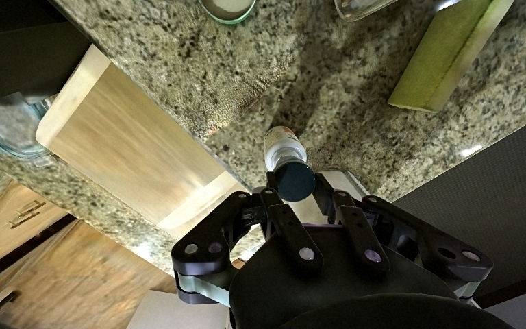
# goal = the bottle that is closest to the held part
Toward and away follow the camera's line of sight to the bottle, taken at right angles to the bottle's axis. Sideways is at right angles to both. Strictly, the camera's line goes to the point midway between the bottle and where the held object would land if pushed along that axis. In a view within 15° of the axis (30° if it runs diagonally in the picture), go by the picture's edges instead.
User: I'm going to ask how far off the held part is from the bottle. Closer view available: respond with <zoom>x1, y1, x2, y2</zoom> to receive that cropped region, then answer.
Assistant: <zoom>230, 130, 330, 230</zoom>
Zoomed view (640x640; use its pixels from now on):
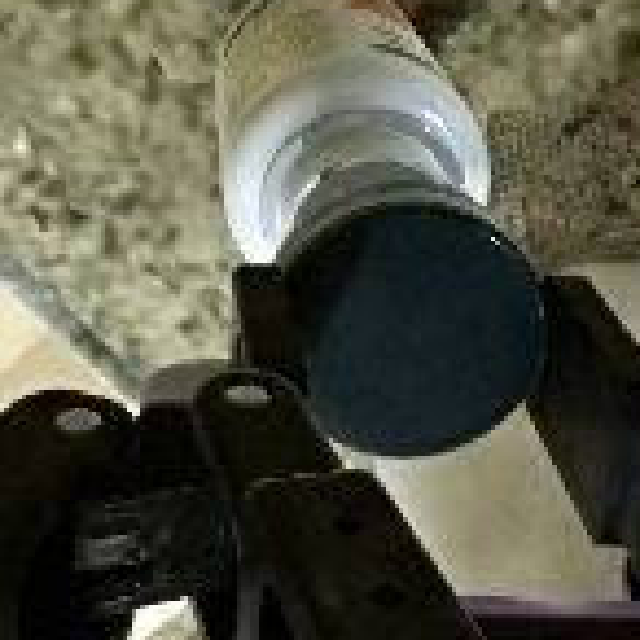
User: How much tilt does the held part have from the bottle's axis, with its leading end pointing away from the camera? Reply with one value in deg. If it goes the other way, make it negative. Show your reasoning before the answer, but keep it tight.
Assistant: If it were straight, the held part would be seen about 30° from end-on
It's seen about 25° from end-on
Its rear end leans 30 - 25 = 5° nearer to the camera, so its leading end points further from the camera
So: 5
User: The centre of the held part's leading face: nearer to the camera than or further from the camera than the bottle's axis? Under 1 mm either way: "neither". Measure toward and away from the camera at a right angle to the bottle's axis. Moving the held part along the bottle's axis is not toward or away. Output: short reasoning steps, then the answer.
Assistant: Leading end at (395, 303), bottle at (374, 240)
Gap along the axis ≈ 22.3 mm
Pushed straight on, it lands at (374, 241)
Its miss has a component of 1.1 px further from the camera
Scale that way ≈ 5.27 px/mm
Offset = 1.1 / 5.27 = 0.2 mm
So: neither
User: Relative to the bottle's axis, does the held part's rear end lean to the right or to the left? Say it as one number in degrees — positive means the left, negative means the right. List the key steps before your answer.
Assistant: Leading end at (395, 303)
10 mm back along its center line: (404, 331)
If it were straight, that would be at (406, 335)
The difference has a component of 0.5 px to the left
At about 6.98 px/mm, that's 0.5 / 6.98 = 0.1 mm
Its rear end leans asin(0.1 / 10) = 1° that way, so its leading end points to the right
So: 1
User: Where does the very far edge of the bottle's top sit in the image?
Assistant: (400, 318)
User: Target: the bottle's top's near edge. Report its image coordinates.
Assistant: (346, 158)
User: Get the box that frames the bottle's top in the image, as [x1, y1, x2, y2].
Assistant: [281, 153, 467, 322]
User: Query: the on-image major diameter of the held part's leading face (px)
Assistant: 266
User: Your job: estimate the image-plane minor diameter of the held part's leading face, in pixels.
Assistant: 238
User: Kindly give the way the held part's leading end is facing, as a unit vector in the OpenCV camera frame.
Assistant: [0.02, -0.34, 0.94]
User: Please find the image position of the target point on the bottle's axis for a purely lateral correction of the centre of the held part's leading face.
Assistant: (395, 302)
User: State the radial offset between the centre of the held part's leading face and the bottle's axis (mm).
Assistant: 0.2
